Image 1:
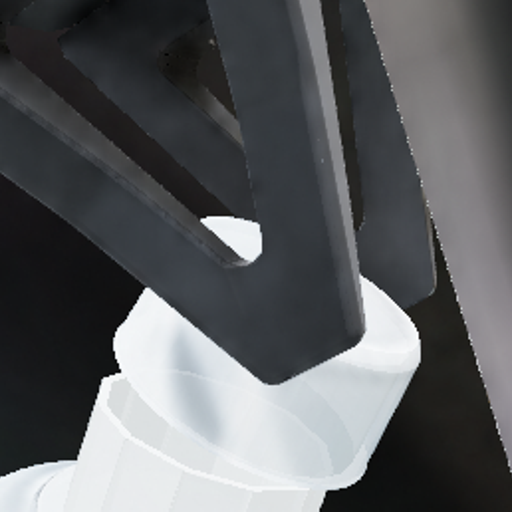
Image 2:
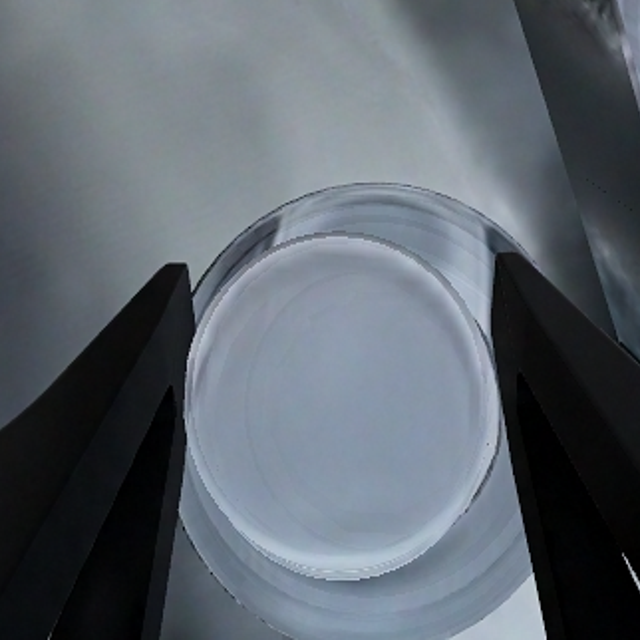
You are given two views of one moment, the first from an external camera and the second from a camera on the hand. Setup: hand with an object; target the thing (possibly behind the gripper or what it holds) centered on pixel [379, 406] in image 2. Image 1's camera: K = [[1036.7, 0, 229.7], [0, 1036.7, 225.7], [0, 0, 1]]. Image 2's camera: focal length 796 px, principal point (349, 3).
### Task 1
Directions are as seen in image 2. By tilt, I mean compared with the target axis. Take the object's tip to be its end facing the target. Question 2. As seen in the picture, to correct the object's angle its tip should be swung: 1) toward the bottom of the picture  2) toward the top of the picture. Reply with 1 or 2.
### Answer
2
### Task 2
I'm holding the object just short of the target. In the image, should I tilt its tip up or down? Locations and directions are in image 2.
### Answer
Up
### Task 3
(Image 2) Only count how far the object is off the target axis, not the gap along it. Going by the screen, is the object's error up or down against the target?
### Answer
The error is up on the screen.
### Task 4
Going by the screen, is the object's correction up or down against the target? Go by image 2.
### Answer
The correction is down on the screen.
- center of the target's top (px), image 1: (216, 424)
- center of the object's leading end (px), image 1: (243, 395)
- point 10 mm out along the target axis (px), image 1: (237, 362)
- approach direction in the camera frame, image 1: [-0.31, 0.93, 0.21]
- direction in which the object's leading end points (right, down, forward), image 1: [-0.45, 0.85, 0.27]
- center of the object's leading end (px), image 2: (343, 402)
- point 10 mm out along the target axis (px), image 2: (383, 409)
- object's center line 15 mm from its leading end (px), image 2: (345, 385)
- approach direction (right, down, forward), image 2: [-0.02, 0.41, 0.91]
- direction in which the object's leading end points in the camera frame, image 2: [-0.02, 0.56, 0.83]
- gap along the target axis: 4 mm
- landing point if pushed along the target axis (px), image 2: (343, 401)
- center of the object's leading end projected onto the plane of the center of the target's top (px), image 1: (235, 417)
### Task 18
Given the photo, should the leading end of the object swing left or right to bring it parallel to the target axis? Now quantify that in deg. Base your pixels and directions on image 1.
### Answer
9 degrees right
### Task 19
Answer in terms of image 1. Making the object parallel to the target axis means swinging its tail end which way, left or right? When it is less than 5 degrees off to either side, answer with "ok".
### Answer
left
